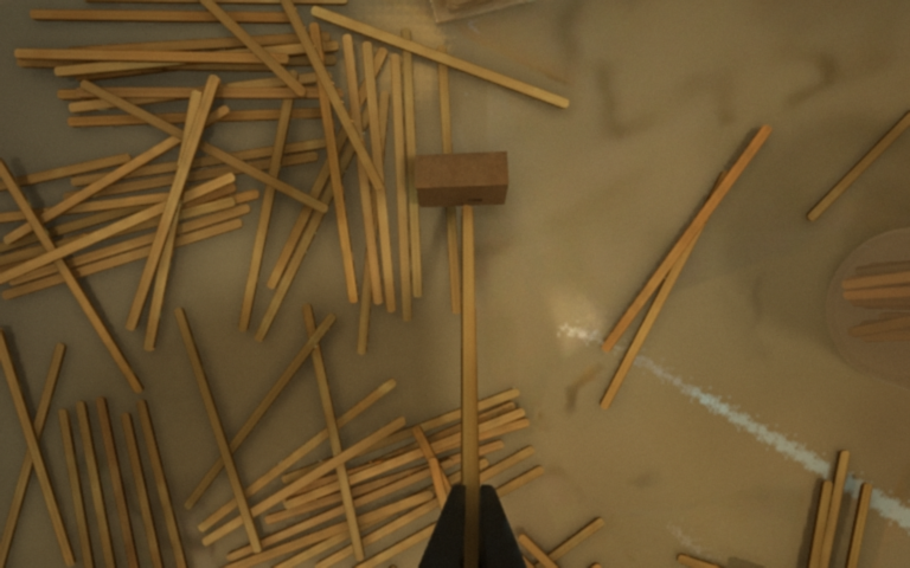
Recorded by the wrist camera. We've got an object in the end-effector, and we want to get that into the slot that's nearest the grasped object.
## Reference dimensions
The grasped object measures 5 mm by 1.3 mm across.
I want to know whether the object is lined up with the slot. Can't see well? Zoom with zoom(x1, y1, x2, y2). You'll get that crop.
zoom(410, 170, 530, 290)
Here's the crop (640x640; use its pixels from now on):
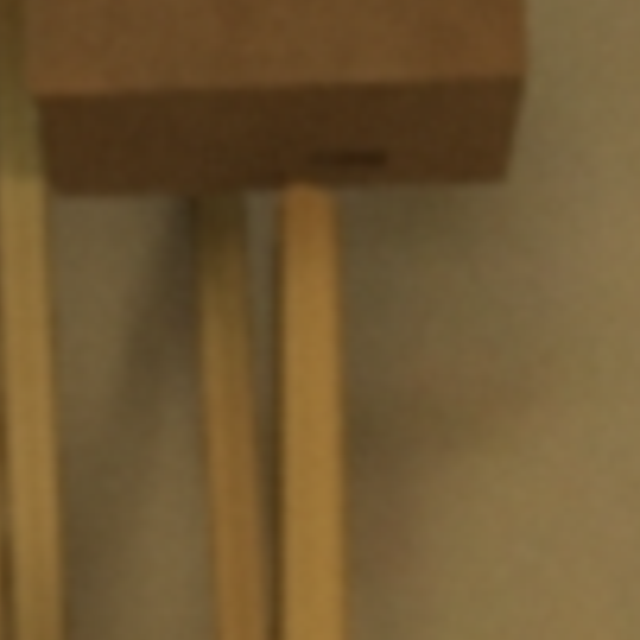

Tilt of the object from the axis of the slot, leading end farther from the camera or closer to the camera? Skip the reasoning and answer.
farther

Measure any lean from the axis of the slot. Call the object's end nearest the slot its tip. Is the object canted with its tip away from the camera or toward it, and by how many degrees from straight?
Tip away from the camera, 25°

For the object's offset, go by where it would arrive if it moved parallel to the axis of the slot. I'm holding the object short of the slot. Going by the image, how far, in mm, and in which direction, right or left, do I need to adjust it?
3.3 mm, right

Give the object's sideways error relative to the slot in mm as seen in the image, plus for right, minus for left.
-3.3 mm

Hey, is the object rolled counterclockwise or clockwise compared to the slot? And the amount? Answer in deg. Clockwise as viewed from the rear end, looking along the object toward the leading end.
Unclear from this view: probably between 54° clockwise and 6° clockwise. A closer look or another angle would help.
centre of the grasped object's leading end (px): (307, 192)
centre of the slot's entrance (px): (346, 159)
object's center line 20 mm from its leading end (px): (309, 366)
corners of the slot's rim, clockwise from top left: (308, 154), (384, 151), (383, 164), (308, 167)
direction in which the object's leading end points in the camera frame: [0.01, -0.78, 0.63]
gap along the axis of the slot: 2.7 mm
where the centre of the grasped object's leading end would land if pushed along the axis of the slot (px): (306, 161)
